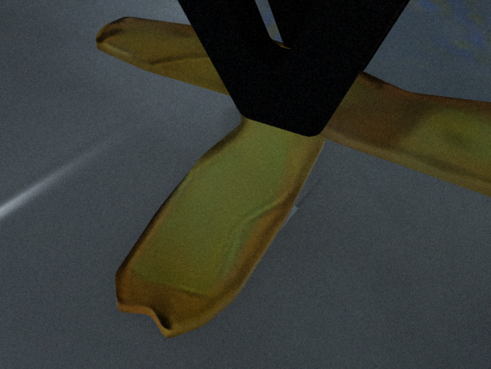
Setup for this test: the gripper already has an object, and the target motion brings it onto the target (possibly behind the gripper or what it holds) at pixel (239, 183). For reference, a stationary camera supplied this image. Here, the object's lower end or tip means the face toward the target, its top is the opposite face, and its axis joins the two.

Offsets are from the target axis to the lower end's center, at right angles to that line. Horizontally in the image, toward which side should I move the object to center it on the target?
The left.
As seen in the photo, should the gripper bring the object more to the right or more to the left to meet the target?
It should bring it more to the left.
